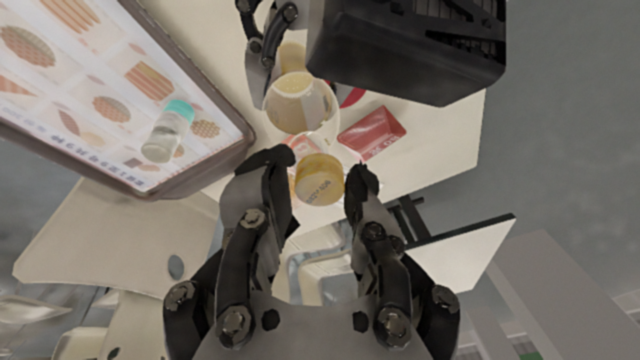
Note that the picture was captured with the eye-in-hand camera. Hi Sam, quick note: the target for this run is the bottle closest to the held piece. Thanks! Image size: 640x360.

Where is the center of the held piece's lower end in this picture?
(319, 171)
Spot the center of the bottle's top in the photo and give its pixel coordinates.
(312, 166)
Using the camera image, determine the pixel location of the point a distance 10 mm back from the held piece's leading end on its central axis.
(319, 182)
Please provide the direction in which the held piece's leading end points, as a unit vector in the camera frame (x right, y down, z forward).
[0.00, -0.71, 0.71]
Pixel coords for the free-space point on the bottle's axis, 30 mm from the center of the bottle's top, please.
(320, 204)
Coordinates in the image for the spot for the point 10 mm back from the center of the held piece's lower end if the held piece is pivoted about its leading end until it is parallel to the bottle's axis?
(322, 183)
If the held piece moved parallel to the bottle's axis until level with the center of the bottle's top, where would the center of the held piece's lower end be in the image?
(318, 166)
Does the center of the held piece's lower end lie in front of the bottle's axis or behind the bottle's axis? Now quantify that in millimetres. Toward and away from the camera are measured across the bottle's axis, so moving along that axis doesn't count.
Behind, 1 mm
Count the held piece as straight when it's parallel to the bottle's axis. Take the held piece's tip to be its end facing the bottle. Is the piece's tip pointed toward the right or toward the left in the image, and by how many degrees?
Toward the right, 9.3°
